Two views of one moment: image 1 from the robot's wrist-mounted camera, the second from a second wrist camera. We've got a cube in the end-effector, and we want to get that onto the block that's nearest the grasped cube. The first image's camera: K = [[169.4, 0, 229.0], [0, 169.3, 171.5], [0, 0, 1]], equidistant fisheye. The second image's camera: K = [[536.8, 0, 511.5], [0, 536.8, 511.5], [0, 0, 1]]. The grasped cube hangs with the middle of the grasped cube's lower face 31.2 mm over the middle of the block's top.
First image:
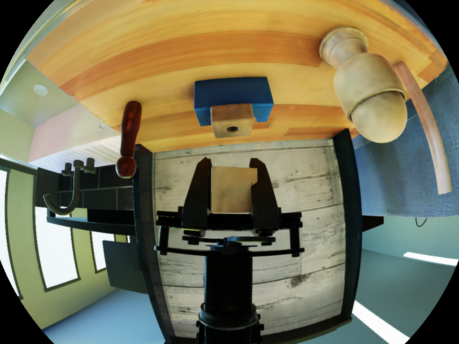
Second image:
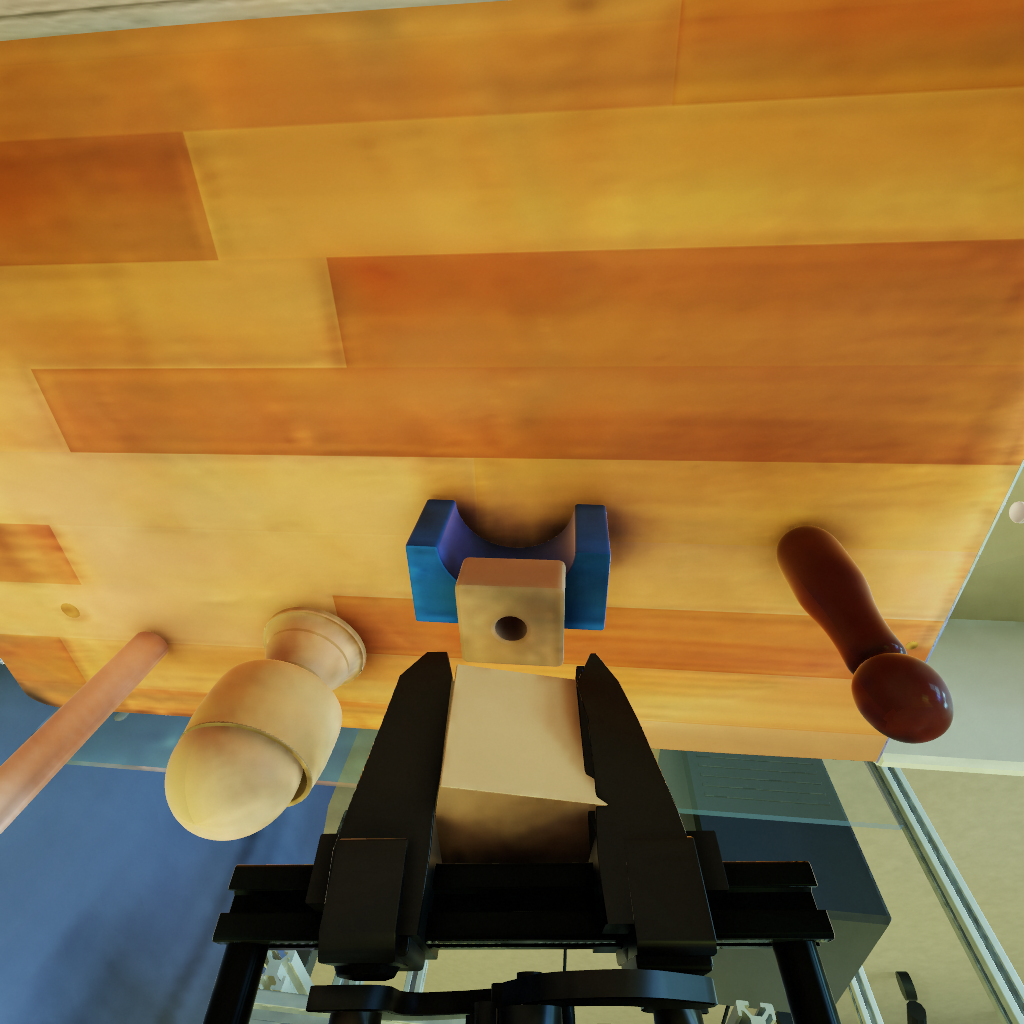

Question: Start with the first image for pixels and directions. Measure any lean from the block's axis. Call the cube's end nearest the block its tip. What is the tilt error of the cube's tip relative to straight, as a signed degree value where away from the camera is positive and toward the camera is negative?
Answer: -2°
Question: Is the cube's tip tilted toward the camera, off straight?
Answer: Yes.
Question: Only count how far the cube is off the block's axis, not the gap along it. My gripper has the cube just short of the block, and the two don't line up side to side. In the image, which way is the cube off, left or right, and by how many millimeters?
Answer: Left, 4.2 mm
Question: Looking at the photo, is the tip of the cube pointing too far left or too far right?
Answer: It's pointing too far right.
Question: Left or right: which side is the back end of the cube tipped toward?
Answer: Left
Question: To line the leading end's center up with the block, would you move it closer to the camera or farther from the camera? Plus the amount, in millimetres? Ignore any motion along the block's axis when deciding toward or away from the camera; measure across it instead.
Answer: closer, 1.6 mm
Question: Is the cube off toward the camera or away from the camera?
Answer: away from the camera
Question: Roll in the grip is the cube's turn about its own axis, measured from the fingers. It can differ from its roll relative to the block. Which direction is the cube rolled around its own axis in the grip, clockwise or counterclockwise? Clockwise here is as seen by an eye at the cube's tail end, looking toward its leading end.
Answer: clockwise
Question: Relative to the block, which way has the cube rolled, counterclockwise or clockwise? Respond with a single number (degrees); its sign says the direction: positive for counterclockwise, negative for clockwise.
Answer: -11
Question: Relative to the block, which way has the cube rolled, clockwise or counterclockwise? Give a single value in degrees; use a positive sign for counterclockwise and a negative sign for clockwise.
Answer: -11
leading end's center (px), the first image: (231, 170)
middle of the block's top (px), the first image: (232, 129)
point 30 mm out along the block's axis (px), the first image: (236, 168)
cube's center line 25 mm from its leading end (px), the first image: (230, 206)
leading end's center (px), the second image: (513, 718)
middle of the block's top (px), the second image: (510, 629)
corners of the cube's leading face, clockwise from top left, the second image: (456, 663), (591, 681), (563, 766), (442, 752)
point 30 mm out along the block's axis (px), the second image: (496, 717)
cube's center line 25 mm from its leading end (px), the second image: (512, 825)
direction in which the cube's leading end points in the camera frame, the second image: [0.01, -0.47, 0.88]
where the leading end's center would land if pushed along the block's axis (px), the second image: (524, 625)
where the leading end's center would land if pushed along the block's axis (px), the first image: (227, 131)
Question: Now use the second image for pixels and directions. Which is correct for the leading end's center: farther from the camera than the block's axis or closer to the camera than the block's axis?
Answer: closer
